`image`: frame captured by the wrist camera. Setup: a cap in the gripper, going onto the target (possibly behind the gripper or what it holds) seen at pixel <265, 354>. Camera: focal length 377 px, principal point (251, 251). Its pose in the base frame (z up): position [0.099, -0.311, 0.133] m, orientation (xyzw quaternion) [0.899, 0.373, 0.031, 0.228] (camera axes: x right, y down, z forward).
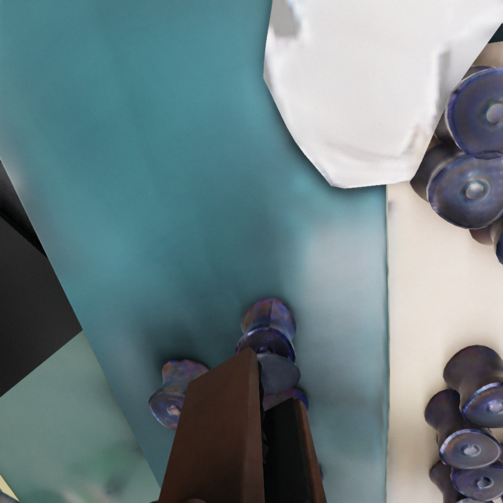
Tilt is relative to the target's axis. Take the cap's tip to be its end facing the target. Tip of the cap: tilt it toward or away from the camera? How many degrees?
Away, 3.0°
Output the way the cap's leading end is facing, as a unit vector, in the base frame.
[-0.10, -0.02, -0.99]
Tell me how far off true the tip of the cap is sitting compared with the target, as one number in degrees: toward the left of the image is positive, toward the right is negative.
4.9°
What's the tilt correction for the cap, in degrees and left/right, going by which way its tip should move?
4.9° right
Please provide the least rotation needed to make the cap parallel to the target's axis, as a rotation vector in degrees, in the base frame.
[1, -6, 0]
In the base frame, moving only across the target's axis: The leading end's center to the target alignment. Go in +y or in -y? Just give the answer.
-y
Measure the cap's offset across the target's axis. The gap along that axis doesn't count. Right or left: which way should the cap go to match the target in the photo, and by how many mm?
Left, 2.8 mm
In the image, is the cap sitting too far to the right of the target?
Yes
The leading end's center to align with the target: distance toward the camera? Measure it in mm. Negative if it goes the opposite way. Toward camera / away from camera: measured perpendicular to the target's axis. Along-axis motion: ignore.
-0.4
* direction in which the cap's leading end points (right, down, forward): [0.03, -0.49, 0.87]
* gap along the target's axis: 9.8 mm
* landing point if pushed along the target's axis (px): (272, 354)
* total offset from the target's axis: 2.8 mm
